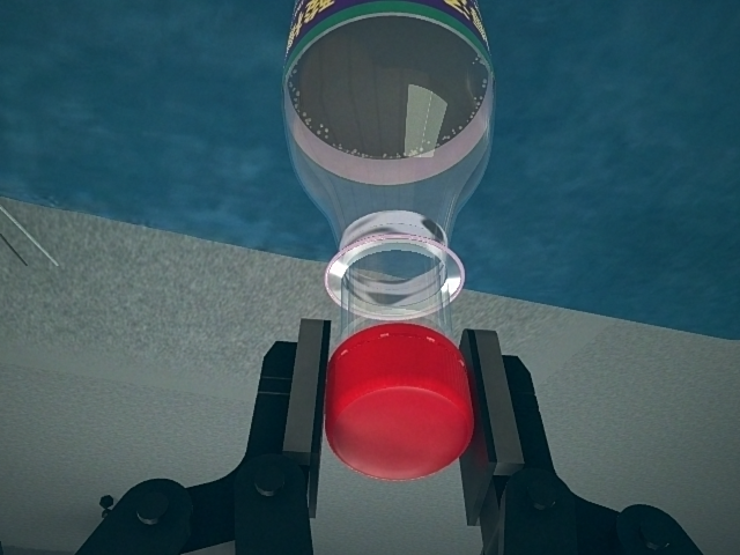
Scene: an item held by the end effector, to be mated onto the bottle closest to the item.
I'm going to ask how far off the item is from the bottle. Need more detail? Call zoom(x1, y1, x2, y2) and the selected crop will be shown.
zoom(250, 230, 520, 500)
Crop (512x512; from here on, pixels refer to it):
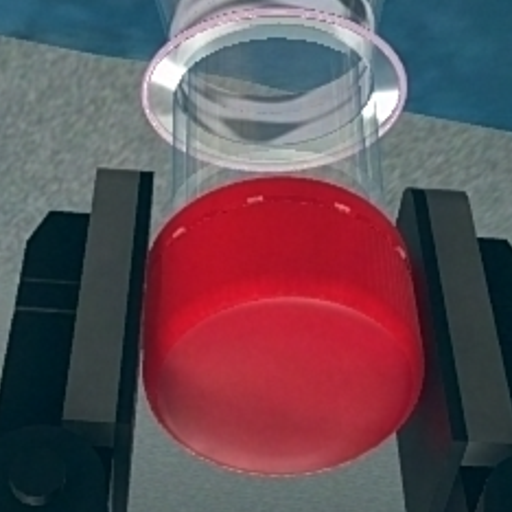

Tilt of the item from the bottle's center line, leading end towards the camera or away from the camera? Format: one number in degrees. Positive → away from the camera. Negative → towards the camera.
18

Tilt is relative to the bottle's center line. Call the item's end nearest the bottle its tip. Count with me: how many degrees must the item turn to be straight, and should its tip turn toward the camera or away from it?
18 degrees, toward the camera.

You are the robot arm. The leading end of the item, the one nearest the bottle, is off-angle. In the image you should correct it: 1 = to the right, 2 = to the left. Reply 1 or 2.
1

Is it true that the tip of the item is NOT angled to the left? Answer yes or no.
no

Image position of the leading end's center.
(276, 279)

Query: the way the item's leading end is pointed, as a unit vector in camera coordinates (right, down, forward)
[-0.02, -0.57, 0.82]

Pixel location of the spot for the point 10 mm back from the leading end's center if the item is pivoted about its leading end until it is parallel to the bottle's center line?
(279, 359)

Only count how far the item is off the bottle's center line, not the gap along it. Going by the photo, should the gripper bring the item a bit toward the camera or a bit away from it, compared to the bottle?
A bit toward the camera, 3.1 mm.

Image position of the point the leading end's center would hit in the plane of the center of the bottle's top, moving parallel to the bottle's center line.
(275, 225)

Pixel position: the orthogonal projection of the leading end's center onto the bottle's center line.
(279, 265)

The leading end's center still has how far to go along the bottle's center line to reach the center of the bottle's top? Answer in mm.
7.3 mm

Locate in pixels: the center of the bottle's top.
(278, 211)
